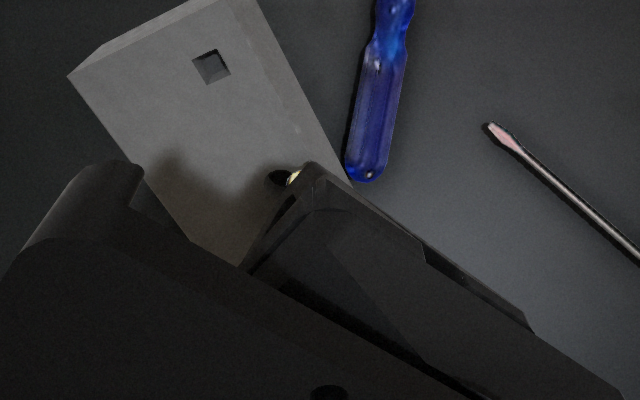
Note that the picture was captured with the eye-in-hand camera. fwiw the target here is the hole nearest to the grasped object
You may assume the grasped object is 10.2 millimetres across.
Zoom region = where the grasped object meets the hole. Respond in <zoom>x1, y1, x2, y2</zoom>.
<zoom>220, 100, 360, 240</zoom>
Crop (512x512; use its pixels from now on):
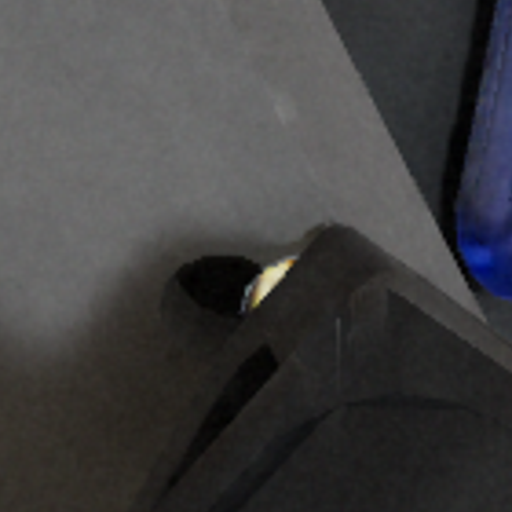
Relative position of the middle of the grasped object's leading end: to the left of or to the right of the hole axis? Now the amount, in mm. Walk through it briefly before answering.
Leading end at (303, 301), hole at (226, 312)
Gap along the axis ≈ 0.6 mm
Pushed straight in, it lands at (303, 297)
Its miss has a component of 73.0 px to the right
Scale that way ≈ 12.36 px/mm
Offset = 73.0 / 12.36 = 5.9 mm
Answer: right, 5.9 mm
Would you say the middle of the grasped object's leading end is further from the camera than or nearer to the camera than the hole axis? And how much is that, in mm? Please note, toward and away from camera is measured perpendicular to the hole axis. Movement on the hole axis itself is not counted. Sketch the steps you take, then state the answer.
Leading end at (303, 301), hole at (226, 312)
Gap along the axis ≈ 0.6 mm
Pushed straight in, it lands at (303, 297)
Its miss has a component of 28.4 px nearer to the camera
Scale that way ≈ 10.3 px/mm
Offset = 28.4 / 10.3 = 2.8 mm
Answer: nearer, 2.8 mm
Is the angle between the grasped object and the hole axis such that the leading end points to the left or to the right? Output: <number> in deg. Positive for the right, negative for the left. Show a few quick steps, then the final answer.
Leading end at (303, 301)
10 mm back along its center line: (312, 364)
If it were straight, that would be at (292, 372)
The difference has a component of 17.9 px to the right
At about 13.1 px/mm, that's 17.9 / 13.1 = 1.4 mm
Its back end leans asin(1.4 / 10) = 8° that way, so its leading end points to the left
Answer: -8
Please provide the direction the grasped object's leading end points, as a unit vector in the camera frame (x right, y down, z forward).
[-0.10, -0.50, 0.86]
